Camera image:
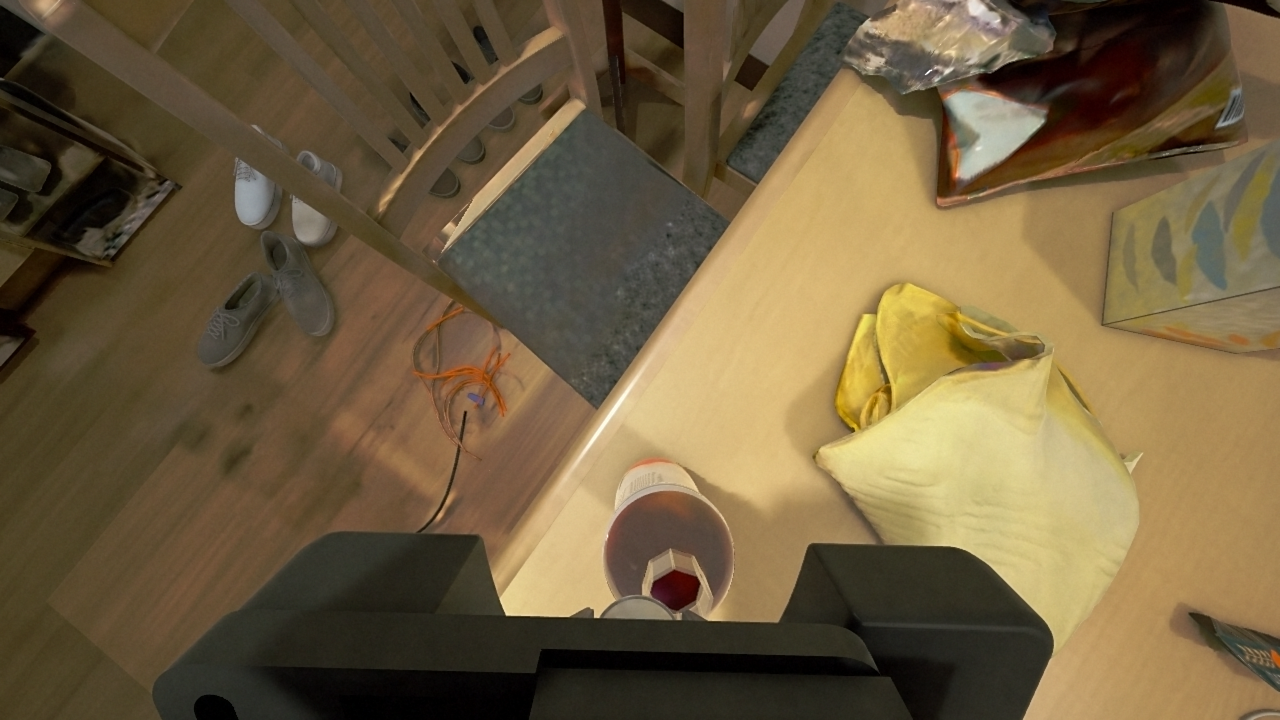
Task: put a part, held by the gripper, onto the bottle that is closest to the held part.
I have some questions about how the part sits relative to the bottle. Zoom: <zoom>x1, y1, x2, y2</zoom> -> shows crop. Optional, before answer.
<zoom>510, 480, 750, 720</zoom>
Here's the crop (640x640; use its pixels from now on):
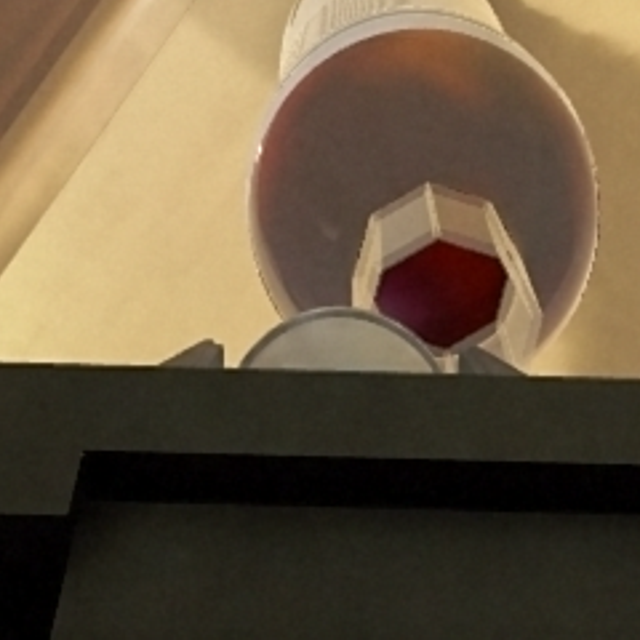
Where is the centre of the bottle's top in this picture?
[447, 326]
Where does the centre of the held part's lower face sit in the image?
[339, 440]
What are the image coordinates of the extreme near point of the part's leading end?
[330, 305]
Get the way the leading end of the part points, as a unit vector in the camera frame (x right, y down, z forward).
[0.00, 0.25, 0.97]
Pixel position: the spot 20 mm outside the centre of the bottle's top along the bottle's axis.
[461, 399]
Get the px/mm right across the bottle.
7.3
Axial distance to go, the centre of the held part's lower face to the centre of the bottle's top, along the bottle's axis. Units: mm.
5.7 mm
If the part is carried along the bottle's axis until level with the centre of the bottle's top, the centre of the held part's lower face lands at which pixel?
[339, 417]
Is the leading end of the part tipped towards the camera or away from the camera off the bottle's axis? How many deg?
away, 7°
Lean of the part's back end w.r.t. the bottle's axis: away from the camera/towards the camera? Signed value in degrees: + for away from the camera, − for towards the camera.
-7
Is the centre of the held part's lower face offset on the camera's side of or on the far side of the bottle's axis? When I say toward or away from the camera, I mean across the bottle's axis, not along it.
far side
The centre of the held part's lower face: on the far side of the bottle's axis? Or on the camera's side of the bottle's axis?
far side
